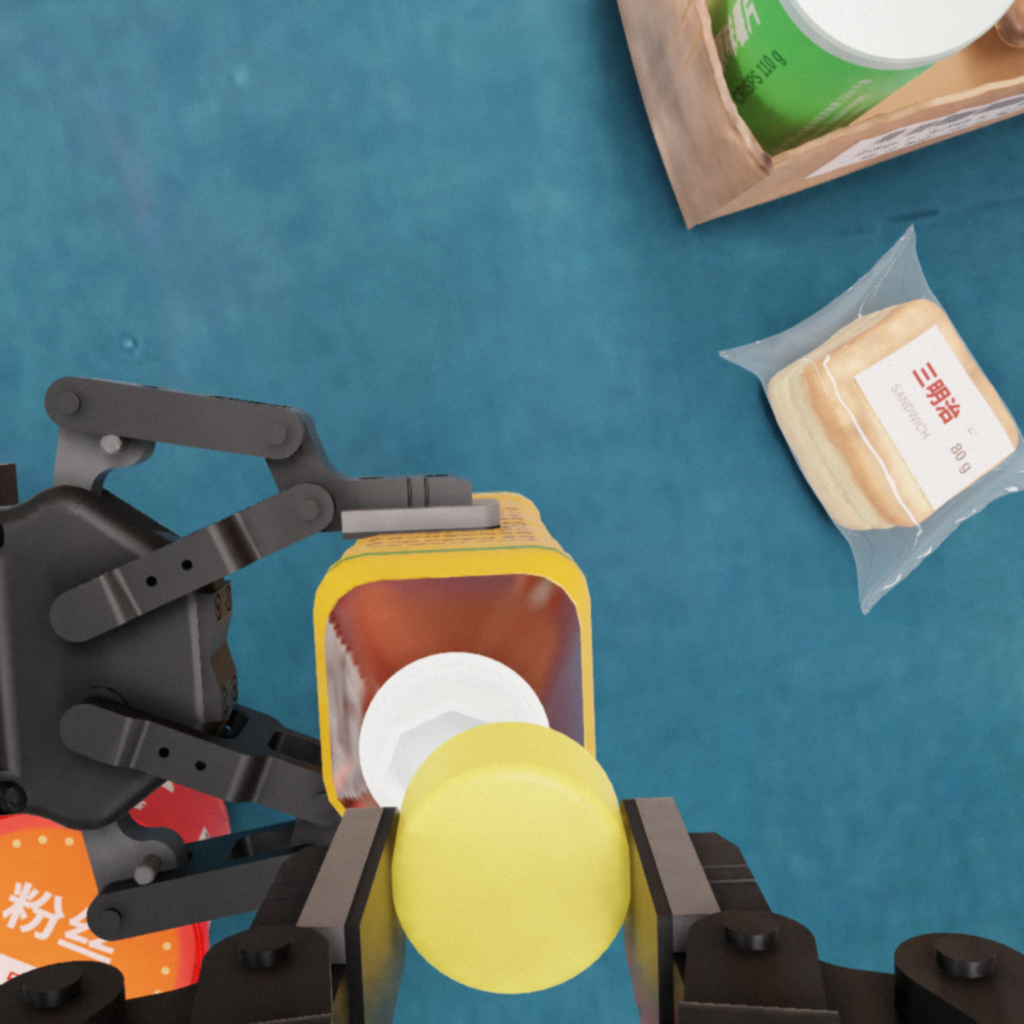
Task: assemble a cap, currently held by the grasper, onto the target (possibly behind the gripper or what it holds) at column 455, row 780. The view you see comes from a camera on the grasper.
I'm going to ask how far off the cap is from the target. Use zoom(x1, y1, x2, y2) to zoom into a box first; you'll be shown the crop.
zoom(180, 534, 670, 1024)
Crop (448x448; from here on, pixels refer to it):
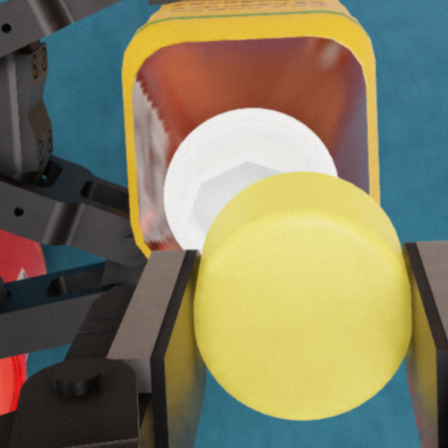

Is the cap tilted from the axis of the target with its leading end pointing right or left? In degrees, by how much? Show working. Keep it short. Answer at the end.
Leading end at (301, 269)
10 mm back along its center line: (302, 297)
If it were straight, that would be at (304, 295)
The difference has a component of 1.7 px left
At about 6.99 px/mm, that's 1.7 / 6.99 = 0.2 mm
Its rear end leans asin(0.2 / 10) = 1° that way, so its leading end points right
Answer: Right, 1 degree

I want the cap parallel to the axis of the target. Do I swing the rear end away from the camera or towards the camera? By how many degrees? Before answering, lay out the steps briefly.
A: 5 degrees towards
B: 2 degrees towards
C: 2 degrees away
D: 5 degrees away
Leading end at (301, 269)
10 mm back along its center line: (302, 297)
If it were straight, that would be at (304, 295)
The difference has a component of 1.8 px away from the camera
At about 6.74 px/mm, that's 1.8 / 6.74 = 0.3 mm
Its rear end leans asin(0.3 / 10) = 2° that way, so its leading end points towards the camera
Answer: B

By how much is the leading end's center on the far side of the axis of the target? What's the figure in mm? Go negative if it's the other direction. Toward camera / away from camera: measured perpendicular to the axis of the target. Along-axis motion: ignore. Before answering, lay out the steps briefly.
Leading end at (301, 269), target at (251, 225)
Gap along the axis ≈ 19.3 mm
Pushed straight on, it lands at (297, 227)
Its miss has a component of 3.5 px away from the camera
Scale that way ≈ 5.69 px/mm
Offset = 3.5 / 5.69 = 0.6 mm
Answer: +0.6

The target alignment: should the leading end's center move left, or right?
Left

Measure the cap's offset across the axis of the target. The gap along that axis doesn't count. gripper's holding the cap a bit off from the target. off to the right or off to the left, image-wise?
to the right

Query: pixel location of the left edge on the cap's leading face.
(200, 273)

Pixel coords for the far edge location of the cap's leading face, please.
(305, 365)

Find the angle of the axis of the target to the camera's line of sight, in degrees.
19 degrees

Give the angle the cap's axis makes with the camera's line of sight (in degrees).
23 degrees

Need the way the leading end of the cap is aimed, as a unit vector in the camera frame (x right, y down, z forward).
[-0.02, -0.13, 0.99]
